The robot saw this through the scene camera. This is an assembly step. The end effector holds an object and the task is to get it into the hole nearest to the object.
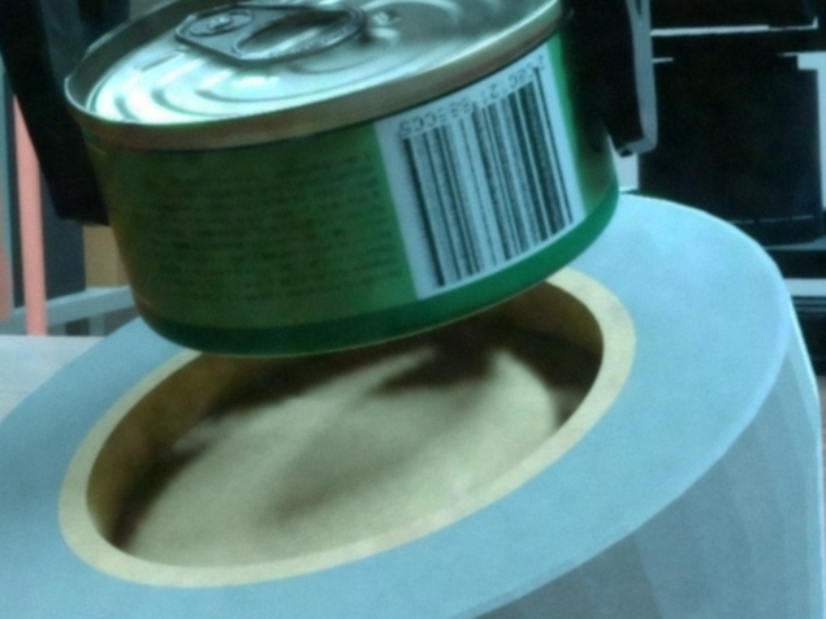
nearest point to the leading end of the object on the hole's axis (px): (303, 317)

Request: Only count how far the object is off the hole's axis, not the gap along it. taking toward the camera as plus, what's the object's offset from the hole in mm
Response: -15.4 mm

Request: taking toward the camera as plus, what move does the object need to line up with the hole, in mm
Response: +15.4 mm
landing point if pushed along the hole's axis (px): (405, 332)
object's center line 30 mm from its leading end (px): (324, 58)
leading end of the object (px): (374, 246)
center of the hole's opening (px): (337, 405)
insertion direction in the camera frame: [0.35, 0.88, 0.31]

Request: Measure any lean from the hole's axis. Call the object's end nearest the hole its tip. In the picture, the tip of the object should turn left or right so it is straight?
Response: right

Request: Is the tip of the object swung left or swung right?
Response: It's swung left.
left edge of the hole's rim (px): (81, 498)
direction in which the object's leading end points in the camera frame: [0.27, 0.91, 0.31]
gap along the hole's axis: 14.7 mm

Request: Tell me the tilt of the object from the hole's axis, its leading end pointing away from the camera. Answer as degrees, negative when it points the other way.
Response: -1

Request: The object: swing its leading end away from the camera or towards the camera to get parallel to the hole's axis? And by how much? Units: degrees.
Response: away, 1°
